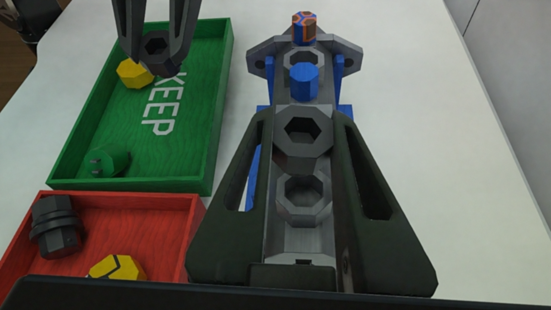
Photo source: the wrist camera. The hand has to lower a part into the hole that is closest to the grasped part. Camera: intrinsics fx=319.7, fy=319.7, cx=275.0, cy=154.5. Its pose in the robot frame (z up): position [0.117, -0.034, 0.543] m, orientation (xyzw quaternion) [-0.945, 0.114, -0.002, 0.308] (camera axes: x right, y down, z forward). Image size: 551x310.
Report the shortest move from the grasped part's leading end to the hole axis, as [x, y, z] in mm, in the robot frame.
[1.7, -4.7, 0.0]
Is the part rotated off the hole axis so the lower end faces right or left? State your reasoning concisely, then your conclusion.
Lower end at (297, 160)
20 mm back along its center line: (302, 131)
If it were straight, that would be at (296, 130)
The difference has a component of 5.8 px right
At about 2.66 px/mm, that's 5.8 / 2.66 = 2.2 mm
Its rear end leans asin(2.2 / 20) = 6° that way, so its lower end points left
=> left
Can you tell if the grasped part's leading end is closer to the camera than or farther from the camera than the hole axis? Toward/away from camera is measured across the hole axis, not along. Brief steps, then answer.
Lower end at (297, 160), hole at (303, 189)
Gap along the axis ≈ 17.6 mm
Pushed straight in, it lands at (297, 181)
Its miss has a component of 7.6 px farther from the camera
Scale that way ≈ 1.85 px/mm
Offset = 7.6 / 1.85 = 4.1 mm
=> farther
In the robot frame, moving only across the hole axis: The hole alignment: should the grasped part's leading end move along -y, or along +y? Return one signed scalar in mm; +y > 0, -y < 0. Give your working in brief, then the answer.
Move right ≈ 2.8 mm, along [0.97, -0.26, 0.00]
Move farther from the camera ≈ -4.1 mm, along [0.26, 0.97, 0.00]
y: 2.8 × -0.26 + -4.1 × 0.97 = -4.7 mm
=> -4.7
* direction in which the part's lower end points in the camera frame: [-0.04, 0.56, 0.83]
